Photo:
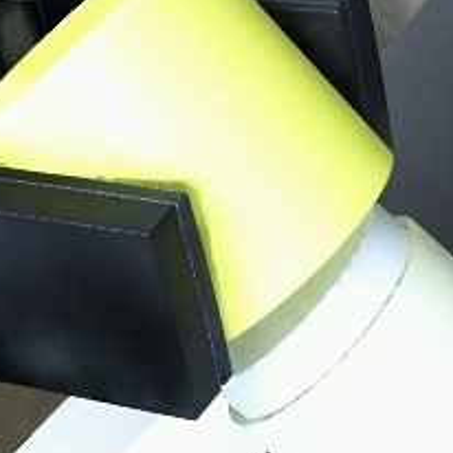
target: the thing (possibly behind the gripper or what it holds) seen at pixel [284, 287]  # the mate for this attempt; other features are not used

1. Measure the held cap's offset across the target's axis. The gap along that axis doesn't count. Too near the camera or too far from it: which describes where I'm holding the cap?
Too near the camera.
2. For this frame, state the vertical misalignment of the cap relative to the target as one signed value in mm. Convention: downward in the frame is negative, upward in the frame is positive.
+1.9 mm
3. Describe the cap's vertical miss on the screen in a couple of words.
Too far up
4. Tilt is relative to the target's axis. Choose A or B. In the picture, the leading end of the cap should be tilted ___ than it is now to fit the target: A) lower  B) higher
B
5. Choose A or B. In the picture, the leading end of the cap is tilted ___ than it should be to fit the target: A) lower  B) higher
A
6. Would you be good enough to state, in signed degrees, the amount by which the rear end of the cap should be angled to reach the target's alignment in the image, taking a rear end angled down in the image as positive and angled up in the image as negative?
+5.9°
